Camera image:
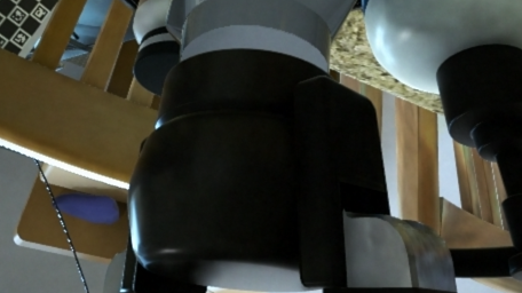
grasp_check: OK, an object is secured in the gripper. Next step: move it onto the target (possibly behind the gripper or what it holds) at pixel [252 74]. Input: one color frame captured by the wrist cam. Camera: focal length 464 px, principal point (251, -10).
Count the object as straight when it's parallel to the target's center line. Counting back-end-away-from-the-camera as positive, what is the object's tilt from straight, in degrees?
4 degrees
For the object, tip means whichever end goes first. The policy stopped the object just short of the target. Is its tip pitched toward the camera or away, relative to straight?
Its tip is pitched toward the camera.
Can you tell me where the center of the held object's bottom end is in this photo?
(252, 94)
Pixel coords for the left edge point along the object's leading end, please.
(165, 86)
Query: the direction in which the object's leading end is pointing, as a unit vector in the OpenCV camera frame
[0.08, -0.77, 0.63]
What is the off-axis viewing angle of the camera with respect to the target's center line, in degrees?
57°
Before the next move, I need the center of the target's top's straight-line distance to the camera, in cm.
13.1 cm
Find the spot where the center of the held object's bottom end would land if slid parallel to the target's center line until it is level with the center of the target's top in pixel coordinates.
(254, 73)
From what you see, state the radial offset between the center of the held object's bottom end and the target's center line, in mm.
0.5 mm
